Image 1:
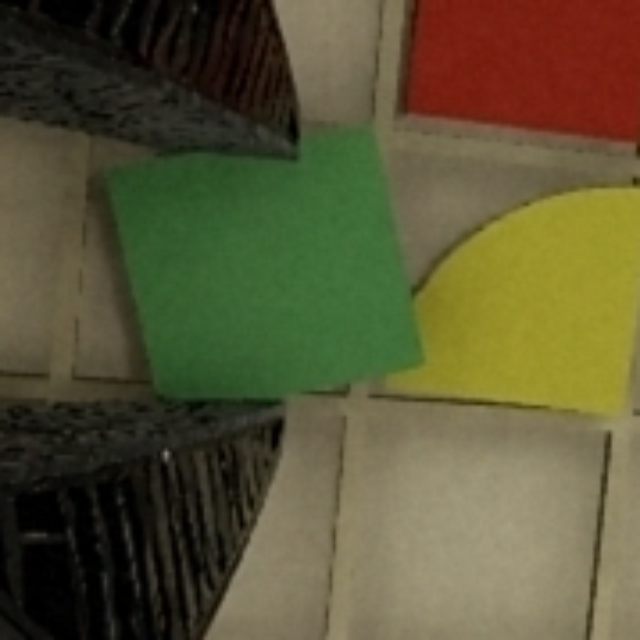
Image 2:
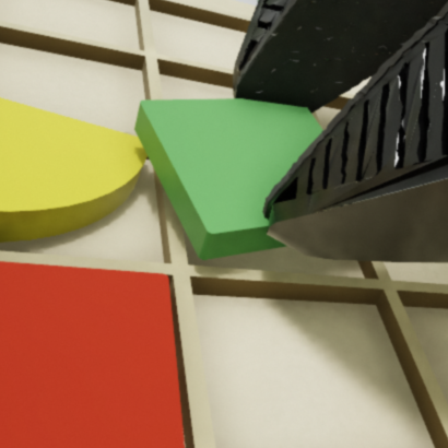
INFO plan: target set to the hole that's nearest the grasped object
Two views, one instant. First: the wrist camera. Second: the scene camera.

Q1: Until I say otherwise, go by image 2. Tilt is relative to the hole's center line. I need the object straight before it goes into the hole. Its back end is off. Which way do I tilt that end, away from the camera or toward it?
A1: Away from the camera.
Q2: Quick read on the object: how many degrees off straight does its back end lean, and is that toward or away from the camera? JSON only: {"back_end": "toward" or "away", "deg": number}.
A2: {"back_end": "toward", "deg": 7}
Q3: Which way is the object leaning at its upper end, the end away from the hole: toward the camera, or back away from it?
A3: Toward the camera
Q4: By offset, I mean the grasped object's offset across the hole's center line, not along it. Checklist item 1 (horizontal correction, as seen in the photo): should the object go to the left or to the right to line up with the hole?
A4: Right
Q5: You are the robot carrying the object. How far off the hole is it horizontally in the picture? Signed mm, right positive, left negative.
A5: -4 mm
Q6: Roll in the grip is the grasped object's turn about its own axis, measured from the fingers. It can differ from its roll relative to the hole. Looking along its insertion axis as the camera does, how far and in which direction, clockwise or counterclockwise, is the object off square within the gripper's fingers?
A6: It's 15° counterclockwise off square in the fingers.
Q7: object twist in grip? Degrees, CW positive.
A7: -15°
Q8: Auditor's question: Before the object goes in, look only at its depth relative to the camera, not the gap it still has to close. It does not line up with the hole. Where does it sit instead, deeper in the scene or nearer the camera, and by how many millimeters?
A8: Nearer the camera, 1 mm
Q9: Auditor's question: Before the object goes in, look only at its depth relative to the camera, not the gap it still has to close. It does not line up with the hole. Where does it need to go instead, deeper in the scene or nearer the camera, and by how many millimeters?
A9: Deeper in the scene, 1 mm
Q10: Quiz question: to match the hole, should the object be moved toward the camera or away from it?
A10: Away from it
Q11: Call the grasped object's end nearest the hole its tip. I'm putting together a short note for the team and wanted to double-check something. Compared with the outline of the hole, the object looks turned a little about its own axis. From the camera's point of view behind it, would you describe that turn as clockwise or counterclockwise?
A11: Counterclockwise
